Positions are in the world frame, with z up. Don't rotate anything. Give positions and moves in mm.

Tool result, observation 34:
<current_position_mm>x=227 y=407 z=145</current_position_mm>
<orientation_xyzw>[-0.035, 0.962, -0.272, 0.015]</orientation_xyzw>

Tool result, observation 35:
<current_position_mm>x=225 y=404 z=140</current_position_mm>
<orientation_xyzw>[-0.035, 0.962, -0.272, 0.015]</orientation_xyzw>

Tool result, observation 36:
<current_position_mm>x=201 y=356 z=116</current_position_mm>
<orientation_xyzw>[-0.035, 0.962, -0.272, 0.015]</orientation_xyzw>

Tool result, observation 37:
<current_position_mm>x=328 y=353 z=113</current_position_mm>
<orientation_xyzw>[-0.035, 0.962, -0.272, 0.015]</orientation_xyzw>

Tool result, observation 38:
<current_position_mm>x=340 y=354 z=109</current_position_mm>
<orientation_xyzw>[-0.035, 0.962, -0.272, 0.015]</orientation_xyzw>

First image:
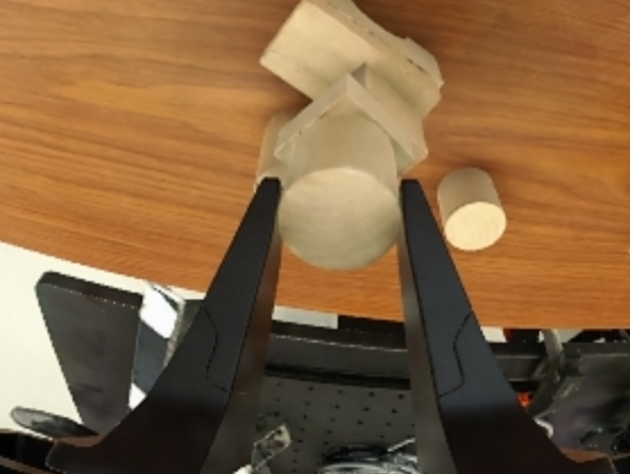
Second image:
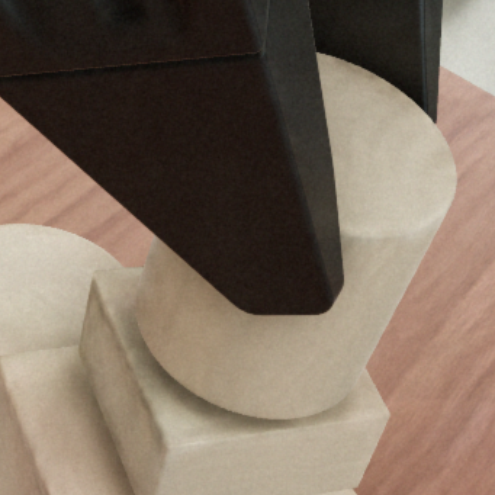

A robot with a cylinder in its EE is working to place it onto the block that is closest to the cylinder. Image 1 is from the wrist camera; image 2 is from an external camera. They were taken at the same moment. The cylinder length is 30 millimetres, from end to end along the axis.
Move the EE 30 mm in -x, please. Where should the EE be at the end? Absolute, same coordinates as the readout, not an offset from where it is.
x=310 y=354 z=109
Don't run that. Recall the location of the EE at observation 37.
x=328 y=353 z=113
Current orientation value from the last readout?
[-0.035, 0.962, -0.272, 0.015]
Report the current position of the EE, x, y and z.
x=340 y=354 z=109
